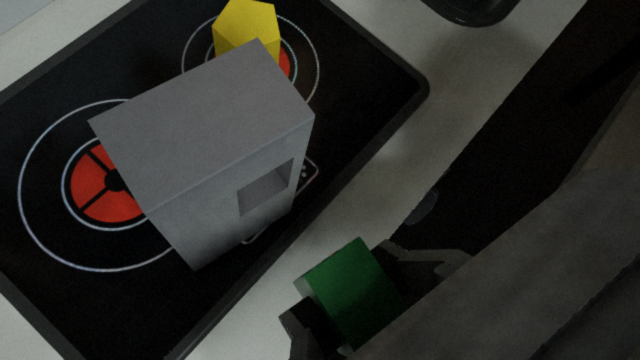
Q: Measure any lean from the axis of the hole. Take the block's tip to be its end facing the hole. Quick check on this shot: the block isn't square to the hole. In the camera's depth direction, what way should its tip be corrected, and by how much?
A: Away from the camera, 4°

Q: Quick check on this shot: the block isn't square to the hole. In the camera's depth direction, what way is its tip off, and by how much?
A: Toward the camera, 4°

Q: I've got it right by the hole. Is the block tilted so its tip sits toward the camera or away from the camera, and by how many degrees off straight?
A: Tip toward the camera, 4°

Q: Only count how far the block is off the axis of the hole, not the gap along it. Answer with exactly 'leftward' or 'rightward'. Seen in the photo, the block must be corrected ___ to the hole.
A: leftward

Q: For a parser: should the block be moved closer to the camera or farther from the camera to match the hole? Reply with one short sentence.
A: It should be moved farther from the camera.

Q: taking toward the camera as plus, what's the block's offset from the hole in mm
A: +4 mm
